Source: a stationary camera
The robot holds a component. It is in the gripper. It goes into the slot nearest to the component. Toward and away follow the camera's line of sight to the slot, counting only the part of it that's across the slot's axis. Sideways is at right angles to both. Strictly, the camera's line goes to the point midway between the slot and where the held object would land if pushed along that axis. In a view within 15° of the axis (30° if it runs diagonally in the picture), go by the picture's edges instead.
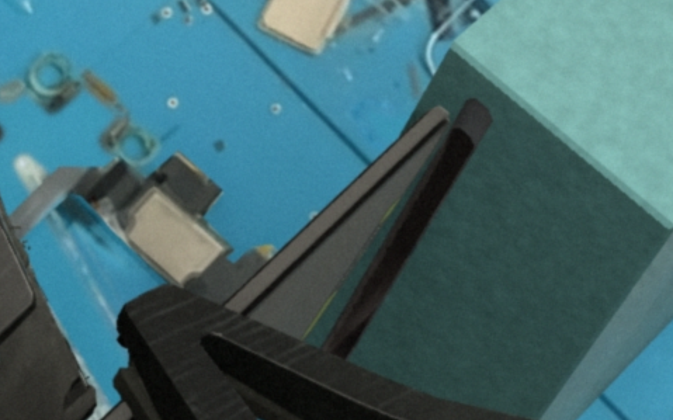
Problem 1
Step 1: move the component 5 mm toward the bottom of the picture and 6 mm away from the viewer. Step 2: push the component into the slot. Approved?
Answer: No. Swing the component's rear end 15 degrees away from the viewer, pivoting on its leading end. Then make that move, and guide it straight in.
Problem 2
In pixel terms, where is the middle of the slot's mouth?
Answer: x=387, y=265
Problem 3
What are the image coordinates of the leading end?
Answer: x=354, y=250
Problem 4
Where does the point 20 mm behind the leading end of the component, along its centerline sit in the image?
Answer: x=298, y=306
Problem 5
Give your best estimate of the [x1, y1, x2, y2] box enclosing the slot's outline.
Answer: [307, 124, 476, 391]
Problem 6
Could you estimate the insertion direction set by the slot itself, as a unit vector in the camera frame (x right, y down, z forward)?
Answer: [0.56, -0.50, 0.66]
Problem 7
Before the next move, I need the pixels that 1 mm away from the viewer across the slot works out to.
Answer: 3.9
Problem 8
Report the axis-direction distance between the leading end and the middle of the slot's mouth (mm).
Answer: 8 mm
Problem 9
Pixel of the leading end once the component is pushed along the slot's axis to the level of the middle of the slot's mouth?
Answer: x=382, y=224
